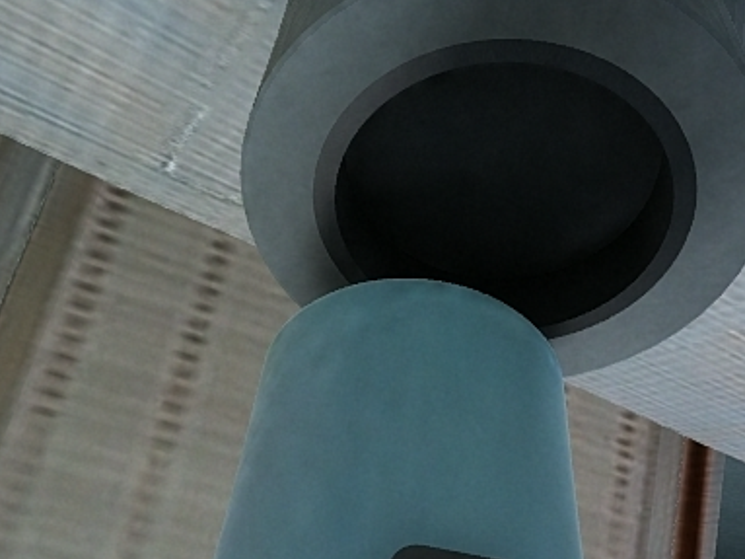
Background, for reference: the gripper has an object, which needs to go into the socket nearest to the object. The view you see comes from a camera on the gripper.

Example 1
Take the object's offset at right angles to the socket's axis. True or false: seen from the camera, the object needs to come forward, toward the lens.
True

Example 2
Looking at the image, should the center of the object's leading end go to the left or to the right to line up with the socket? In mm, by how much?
18.3 mm right

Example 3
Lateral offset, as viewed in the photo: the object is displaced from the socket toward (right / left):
Left
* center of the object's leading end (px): (413, 381)
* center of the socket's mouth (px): (502, 214)
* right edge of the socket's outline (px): (670, 221)
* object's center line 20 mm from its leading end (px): (408, 451)
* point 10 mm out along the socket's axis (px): (502, 243)
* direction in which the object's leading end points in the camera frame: [0.04, -0.70, 0.72]

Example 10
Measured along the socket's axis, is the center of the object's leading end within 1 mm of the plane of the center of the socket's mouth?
no
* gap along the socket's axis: 21.2 mm
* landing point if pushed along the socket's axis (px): (419, 316)
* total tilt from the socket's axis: 1 degree
